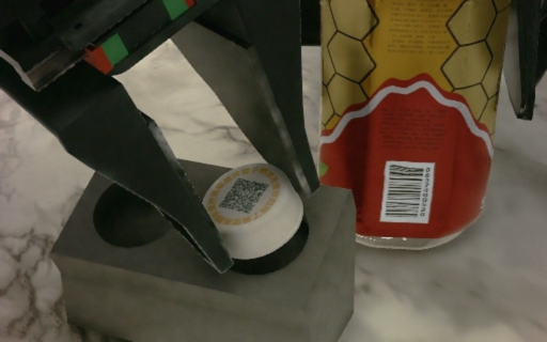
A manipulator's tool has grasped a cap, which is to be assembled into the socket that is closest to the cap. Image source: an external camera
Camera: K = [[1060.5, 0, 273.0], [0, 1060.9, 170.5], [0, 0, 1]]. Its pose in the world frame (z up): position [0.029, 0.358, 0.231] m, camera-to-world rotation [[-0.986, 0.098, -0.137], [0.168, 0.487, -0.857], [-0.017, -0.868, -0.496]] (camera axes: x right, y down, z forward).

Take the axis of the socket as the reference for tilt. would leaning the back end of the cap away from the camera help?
no

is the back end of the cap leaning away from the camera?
yes

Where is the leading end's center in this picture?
(257, 221)

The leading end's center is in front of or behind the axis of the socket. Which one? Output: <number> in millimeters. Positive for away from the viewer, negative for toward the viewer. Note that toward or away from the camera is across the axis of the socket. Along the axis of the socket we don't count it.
+0.3

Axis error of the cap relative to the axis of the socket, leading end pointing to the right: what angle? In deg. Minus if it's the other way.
+6

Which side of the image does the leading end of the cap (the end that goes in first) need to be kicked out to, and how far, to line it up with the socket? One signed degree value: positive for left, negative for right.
6°

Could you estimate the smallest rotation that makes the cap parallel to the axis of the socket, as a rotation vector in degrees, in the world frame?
[-8, -6, 4]

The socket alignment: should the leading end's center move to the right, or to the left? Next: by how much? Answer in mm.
Left, 0.4 mm

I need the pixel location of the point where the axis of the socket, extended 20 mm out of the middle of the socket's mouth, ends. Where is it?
(247, 196)

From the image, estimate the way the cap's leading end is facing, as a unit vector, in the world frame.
[-0.35, -0.18, -0.92]

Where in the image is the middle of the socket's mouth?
(260, 233)

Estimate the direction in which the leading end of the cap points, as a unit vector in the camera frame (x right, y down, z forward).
[0.34, 0.68, 0.66]

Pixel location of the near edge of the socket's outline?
(274, 271)
